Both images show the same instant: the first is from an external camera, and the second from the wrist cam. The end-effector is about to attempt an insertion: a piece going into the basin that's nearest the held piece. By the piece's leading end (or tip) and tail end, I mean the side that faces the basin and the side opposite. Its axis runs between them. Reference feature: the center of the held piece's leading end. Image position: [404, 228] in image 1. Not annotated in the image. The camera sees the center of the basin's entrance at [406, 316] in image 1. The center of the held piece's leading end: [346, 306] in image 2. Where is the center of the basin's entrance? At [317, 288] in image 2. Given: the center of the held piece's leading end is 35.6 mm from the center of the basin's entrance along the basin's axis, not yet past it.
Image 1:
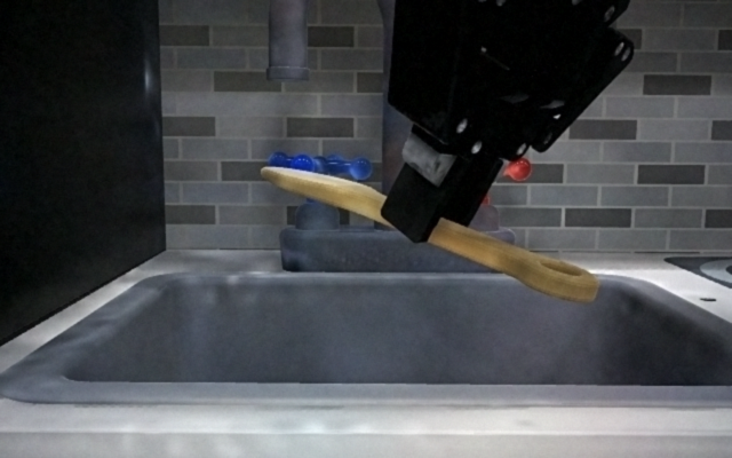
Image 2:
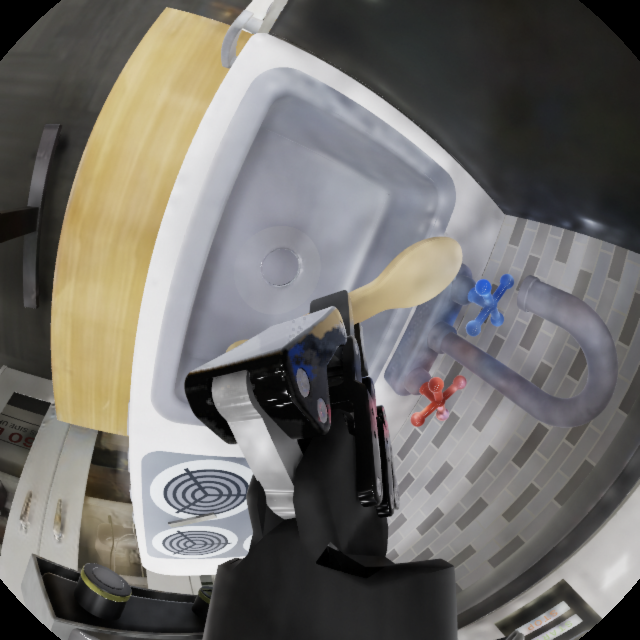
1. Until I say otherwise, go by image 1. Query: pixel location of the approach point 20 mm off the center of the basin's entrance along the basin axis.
[407, 267]
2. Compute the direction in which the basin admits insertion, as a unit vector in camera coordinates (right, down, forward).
[-0.01, 0.99, 0.13]
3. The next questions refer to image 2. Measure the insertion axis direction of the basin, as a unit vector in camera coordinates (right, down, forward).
[-0.40, -0.39, 0.83]
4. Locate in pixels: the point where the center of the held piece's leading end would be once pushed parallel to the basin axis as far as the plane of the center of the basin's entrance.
[321, 287]
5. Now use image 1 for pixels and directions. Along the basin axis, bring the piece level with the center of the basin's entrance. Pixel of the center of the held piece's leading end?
[403, 315]
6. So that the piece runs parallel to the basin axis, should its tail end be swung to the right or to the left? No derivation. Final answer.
Left
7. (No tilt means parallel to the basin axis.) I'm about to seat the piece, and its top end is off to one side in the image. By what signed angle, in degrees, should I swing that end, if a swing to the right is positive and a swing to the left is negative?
-14°
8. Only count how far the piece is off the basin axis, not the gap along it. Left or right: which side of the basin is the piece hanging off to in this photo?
left
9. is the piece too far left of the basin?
yes
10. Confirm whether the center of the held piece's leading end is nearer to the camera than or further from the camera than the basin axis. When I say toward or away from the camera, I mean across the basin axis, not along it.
Further
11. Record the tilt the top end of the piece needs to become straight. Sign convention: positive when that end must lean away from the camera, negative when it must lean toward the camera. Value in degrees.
4°
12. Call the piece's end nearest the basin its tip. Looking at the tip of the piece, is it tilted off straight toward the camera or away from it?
Away
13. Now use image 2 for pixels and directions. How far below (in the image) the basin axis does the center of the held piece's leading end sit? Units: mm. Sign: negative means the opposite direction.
0
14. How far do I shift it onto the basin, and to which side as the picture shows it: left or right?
2 mm to the left
